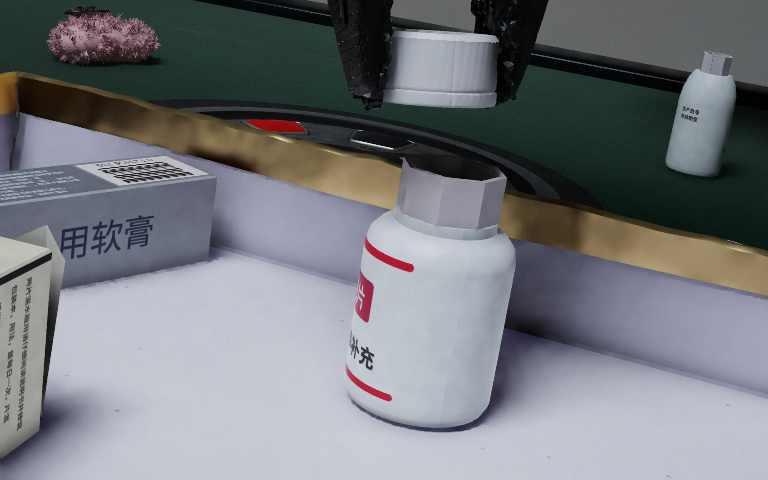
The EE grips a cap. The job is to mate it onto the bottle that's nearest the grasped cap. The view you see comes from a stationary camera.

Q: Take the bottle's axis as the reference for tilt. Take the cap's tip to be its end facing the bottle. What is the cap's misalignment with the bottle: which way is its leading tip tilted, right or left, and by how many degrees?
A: Right, 5 degrees

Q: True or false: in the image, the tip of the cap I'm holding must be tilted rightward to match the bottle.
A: False

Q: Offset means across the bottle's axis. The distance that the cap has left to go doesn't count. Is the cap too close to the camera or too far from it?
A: Too close

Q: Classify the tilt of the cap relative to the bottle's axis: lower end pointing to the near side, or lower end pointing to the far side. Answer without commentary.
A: near side

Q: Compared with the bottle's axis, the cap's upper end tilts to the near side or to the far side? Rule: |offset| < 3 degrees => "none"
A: far side

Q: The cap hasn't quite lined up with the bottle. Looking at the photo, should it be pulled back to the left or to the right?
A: It should be pulled back to the right.

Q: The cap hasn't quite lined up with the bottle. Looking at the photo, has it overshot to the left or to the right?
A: It has overshot to the left.

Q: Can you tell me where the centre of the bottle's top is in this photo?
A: [454, 167]

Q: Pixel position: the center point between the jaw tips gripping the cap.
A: [432, 100]

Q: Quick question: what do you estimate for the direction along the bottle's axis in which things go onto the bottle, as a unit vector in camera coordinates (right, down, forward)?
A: [-0.15, 0.94, 0.30]

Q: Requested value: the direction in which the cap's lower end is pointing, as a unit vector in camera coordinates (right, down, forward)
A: [-0.06, 0.98, 0.19]

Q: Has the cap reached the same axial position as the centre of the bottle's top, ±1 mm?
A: no

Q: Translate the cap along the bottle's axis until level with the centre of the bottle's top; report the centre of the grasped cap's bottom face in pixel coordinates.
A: [418, 165]

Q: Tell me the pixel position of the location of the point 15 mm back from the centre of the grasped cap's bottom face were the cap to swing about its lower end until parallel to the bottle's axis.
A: [440, 34]
